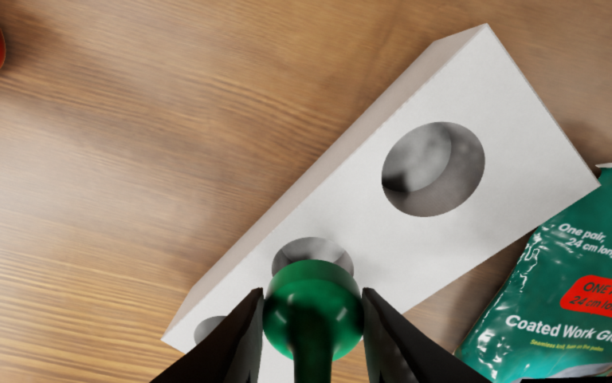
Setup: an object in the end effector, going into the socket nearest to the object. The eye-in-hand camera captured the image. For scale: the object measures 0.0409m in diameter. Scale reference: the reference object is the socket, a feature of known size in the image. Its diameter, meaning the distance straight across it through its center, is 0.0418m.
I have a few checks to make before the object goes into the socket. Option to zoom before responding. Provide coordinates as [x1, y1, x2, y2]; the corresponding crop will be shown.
[190, 153, 420, 383]
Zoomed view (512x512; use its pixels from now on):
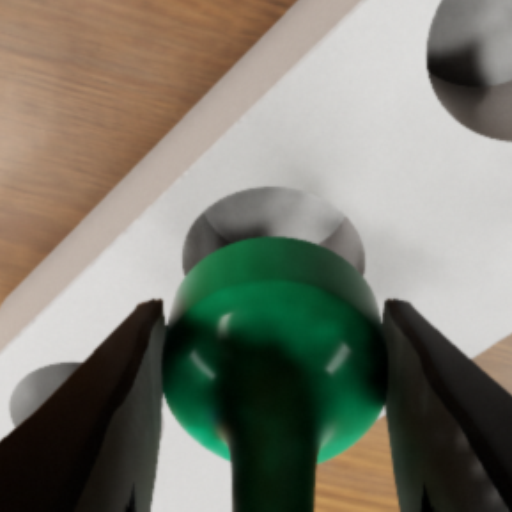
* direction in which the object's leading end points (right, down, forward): [0.03, -0.31, 0.95]
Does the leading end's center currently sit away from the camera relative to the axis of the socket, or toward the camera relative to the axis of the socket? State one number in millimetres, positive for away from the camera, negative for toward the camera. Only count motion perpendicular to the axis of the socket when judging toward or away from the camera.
-2
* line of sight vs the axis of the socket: 41 degrees
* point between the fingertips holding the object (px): (274, 337)
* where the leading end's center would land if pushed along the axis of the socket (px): (275, 258)
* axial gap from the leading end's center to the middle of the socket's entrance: 20 mm
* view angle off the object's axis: 41 degrees
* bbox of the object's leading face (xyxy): [170, 235, 379, 409]
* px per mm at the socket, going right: 4.4
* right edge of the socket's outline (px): (365, 267)
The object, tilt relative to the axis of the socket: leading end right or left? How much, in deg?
0 degrees
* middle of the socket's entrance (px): (273, 264)
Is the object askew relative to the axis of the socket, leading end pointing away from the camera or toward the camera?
away
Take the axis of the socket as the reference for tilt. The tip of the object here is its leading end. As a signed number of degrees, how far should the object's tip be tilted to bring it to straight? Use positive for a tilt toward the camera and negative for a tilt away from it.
+5°
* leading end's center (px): (274, 327)
